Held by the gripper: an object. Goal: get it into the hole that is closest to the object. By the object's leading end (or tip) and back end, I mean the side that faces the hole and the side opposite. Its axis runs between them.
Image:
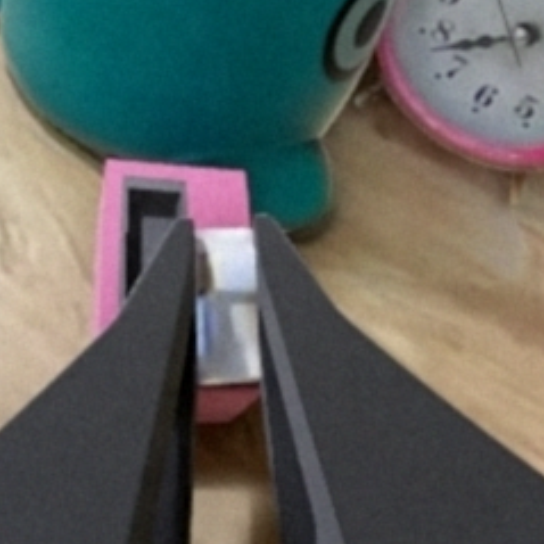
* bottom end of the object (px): (222, 311)
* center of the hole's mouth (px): (154, 247)
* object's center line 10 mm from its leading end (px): (230, 299)
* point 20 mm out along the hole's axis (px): (171, 195)
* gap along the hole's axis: 8.9 mm
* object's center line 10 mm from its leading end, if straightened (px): (236, 288)
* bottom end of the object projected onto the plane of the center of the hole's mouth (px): (211, 327)
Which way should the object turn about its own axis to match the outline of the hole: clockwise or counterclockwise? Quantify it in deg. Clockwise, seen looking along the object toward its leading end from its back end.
2 degrees clockwise
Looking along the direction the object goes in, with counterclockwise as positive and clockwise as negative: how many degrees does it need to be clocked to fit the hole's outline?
-2°
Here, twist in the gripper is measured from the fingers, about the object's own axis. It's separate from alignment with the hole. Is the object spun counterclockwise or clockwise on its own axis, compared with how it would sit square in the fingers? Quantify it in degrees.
2 degrees counterclockwise
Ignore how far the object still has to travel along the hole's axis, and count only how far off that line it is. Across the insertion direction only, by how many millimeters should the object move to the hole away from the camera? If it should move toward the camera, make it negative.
+11.2 mm
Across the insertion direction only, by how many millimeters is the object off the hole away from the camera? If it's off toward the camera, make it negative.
-11.2 mm
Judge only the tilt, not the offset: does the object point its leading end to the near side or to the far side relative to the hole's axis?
far side
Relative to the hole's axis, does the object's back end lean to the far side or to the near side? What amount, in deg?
12 degrees to the near side
